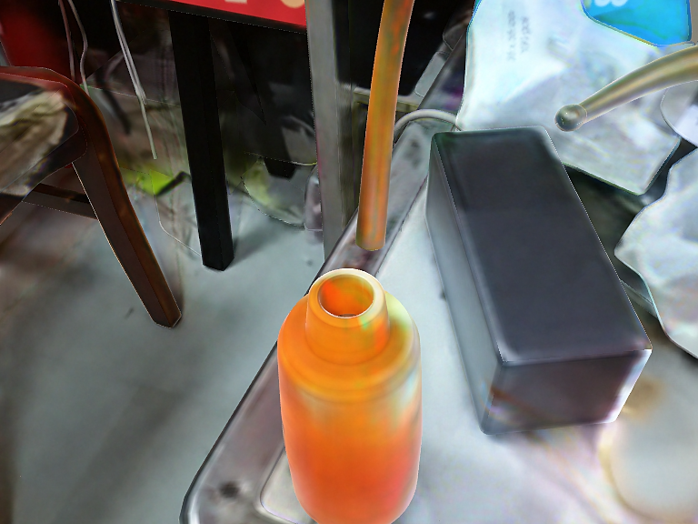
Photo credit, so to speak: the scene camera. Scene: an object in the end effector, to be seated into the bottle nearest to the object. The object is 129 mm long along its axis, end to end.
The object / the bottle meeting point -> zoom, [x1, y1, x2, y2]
[240, 150, 520, 430]
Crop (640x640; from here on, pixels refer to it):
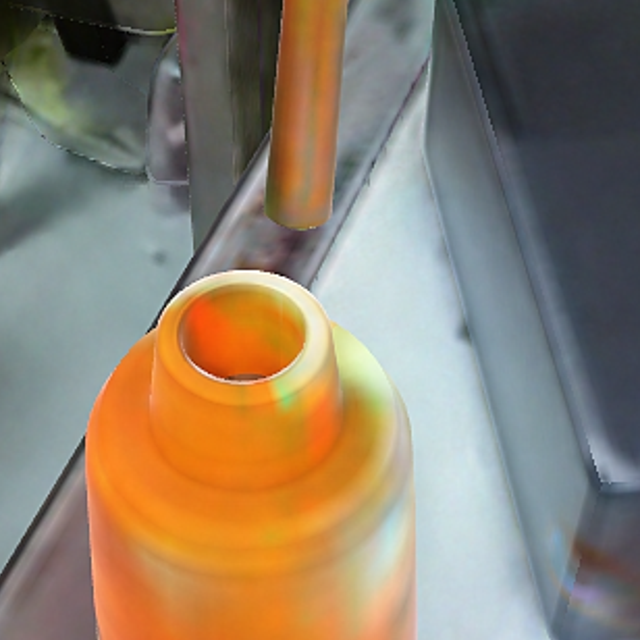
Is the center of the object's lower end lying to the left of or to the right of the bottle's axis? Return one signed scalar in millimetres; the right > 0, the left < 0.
5.9
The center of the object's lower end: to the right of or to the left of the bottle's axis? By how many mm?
Right, 5.9 mm
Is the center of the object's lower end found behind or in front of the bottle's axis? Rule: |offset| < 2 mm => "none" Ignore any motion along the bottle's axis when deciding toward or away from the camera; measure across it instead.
In front
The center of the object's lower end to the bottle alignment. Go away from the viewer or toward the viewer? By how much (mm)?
Away, 7.3 mm
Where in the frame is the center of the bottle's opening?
(243, 331)
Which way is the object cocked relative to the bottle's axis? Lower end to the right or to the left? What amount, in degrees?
Left, 9°
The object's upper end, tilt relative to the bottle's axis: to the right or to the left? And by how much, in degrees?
Right, 9°
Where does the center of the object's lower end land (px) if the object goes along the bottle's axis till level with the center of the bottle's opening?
(297, 379)
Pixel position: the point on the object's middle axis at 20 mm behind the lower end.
(326, 38)
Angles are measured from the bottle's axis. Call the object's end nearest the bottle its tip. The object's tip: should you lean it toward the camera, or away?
away
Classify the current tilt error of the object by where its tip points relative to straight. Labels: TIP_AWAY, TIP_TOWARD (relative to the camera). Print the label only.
TIP_TOWARD
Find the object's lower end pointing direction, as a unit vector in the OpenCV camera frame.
[-0.13, 0.83, 0.54]
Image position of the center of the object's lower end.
(295, 218)
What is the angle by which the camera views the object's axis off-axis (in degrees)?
59°
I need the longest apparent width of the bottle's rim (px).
125 px
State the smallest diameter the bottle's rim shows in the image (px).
96 px
